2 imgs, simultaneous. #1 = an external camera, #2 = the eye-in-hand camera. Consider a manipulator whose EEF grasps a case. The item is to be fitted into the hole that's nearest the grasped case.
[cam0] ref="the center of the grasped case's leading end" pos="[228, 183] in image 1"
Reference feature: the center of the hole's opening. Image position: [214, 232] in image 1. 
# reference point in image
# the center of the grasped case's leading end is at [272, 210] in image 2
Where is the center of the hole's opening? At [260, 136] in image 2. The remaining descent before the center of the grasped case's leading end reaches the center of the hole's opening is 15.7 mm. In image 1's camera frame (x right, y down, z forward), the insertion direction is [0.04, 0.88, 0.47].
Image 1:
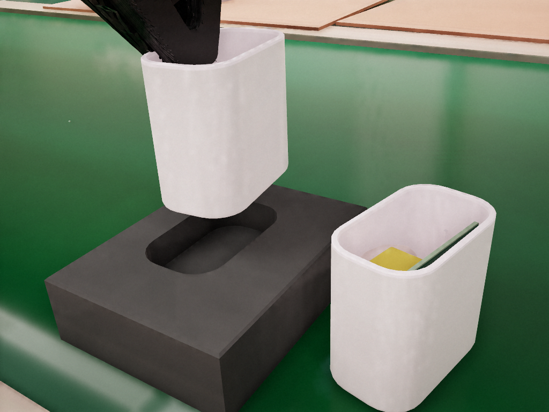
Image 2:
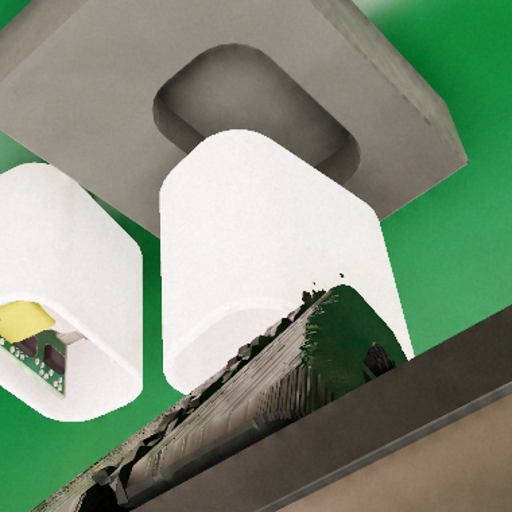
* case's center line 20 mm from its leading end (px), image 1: [223, 121]
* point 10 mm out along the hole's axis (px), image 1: [211, 204]
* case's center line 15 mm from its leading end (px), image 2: [280, 265]
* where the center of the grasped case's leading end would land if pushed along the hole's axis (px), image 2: [264, 159]
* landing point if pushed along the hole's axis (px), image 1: [232, 227]
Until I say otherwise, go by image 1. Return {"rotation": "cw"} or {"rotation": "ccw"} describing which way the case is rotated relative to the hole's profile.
{"rotation": "ccw"}
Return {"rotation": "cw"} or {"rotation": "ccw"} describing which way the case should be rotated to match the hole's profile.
{"rotation": "cw"}
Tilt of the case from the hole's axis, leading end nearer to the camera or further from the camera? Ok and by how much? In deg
0.2° further
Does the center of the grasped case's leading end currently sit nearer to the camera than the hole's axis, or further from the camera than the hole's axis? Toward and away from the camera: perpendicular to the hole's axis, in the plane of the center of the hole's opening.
further
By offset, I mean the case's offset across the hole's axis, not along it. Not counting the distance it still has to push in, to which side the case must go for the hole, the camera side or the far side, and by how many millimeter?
To the camera side, 1.9 mm.
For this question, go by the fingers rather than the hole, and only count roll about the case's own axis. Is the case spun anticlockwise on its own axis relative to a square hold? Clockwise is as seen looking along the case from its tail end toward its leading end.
yes
